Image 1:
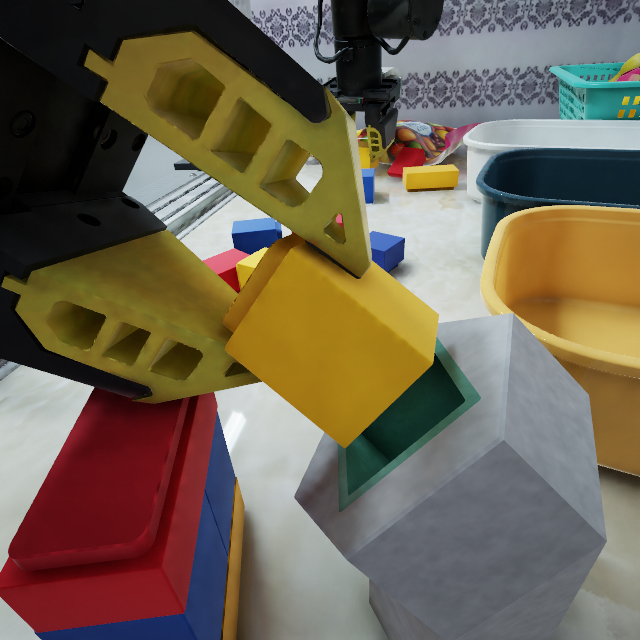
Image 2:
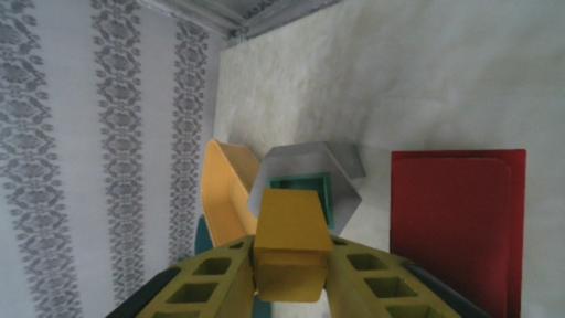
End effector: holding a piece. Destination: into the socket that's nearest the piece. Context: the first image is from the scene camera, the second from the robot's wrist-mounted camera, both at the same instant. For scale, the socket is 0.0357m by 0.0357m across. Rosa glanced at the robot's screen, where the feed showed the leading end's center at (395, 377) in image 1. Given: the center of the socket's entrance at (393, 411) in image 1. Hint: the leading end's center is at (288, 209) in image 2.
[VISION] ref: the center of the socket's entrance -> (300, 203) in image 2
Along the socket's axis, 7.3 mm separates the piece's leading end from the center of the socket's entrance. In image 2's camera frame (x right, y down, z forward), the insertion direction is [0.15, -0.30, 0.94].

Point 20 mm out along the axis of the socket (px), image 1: (340, 362)
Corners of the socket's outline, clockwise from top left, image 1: (344, 418), (429, 344), (466, 400), (348, 496)
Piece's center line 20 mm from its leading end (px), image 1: (335, 328)
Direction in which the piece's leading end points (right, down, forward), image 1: [0.78, 0.63, -0.02]
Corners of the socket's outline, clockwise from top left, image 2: (269, 181), (325, 176), (329, 225), (278, 226)
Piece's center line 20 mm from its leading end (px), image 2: (289, 236)
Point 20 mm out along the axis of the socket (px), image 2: (298, 223)
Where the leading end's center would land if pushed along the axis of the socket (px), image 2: (289, 203)
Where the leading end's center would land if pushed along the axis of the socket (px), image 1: (414, 395)
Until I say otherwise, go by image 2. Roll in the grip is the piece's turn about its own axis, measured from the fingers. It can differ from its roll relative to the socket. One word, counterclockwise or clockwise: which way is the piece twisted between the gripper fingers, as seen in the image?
clockwise
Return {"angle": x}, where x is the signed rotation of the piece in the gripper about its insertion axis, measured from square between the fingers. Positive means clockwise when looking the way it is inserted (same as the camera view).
{"angle": 5}
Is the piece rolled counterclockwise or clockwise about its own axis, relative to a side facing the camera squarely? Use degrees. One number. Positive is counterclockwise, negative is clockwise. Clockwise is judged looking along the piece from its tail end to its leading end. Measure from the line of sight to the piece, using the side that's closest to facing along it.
-6
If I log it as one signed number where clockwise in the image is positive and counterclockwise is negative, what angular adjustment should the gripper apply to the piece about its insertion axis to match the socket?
-13°
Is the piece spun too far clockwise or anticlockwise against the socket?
clockwise
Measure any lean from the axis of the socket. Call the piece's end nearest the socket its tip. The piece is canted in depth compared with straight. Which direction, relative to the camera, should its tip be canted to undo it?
Away from the camera
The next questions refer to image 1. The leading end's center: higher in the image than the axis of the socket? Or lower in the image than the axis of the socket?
Higher
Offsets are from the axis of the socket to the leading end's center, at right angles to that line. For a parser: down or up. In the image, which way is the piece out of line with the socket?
up
